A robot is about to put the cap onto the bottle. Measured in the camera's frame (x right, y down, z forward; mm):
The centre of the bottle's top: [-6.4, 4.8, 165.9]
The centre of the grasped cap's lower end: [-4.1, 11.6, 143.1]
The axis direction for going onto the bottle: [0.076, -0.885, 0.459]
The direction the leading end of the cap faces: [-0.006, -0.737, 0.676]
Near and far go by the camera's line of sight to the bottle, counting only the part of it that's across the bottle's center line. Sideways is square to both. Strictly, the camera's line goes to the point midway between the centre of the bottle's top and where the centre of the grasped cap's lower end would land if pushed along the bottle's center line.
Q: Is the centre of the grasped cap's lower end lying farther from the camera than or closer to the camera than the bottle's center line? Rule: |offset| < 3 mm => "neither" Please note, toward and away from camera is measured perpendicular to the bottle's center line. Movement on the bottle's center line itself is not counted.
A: Closer

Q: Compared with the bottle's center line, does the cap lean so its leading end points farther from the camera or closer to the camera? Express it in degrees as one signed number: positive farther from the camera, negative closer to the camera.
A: 15

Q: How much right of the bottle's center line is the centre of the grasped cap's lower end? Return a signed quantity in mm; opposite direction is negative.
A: 2

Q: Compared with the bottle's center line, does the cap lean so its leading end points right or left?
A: Left
